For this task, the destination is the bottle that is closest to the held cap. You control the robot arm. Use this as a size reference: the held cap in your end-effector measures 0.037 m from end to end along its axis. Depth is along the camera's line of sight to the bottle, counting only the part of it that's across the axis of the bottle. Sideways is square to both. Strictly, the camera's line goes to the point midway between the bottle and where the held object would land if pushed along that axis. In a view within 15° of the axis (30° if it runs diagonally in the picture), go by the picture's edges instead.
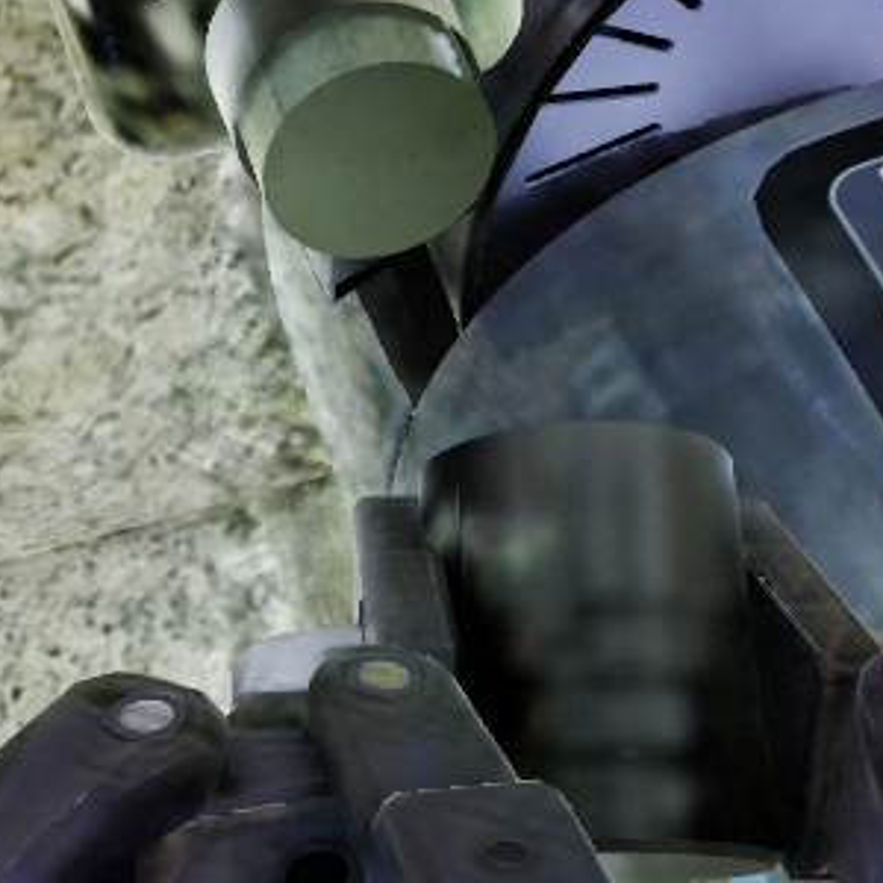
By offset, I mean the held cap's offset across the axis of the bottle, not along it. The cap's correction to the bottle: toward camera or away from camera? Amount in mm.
Toward camera, 14.5 mm.
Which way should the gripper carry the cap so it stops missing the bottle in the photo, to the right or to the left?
It should carry it to the left.
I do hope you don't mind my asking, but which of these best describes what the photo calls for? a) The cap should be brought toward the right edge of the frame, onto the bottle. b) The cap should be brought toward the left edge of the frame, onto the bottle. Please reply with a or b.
b
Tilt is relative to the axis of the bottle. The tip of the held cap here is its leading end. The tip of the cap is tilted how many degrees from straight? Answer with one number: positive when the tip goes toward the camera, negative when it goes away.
+19°
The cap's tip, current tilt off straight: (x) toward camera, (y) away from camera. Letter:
x
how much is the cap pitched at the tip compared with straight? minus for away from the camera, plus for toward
+19°
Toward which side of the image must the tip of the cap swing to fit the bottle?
Left
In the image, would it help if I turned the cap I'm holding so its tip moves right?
No
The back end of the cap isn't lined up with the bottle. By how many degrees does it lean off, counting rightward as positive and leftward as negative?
-18°
